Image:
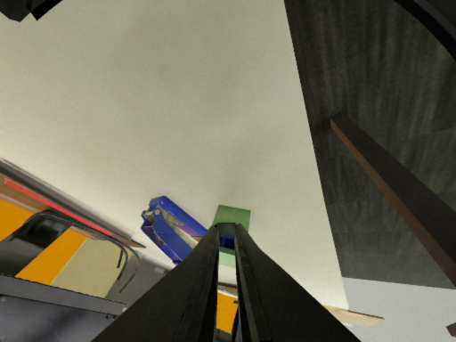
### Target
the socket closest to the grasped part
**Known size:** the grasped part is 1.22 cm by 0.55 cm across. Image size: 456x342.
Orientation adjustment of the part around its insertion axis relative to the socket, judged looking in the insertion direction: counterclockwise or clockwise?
clockwise
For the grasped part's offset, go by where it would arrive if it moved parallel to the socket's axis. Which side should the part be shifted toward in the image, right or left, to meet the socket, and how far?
Right, 2.8 mm
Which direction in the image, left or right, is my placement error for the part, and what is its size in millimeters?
Left, 2.8 mm
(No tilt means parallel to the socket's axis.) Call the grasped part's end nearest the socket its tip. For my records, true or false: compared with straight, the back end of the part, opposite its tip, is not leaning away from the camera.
True
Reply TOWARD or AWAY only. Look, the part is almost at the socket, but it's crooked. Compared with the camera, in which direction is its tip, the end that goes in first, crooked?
AWAY
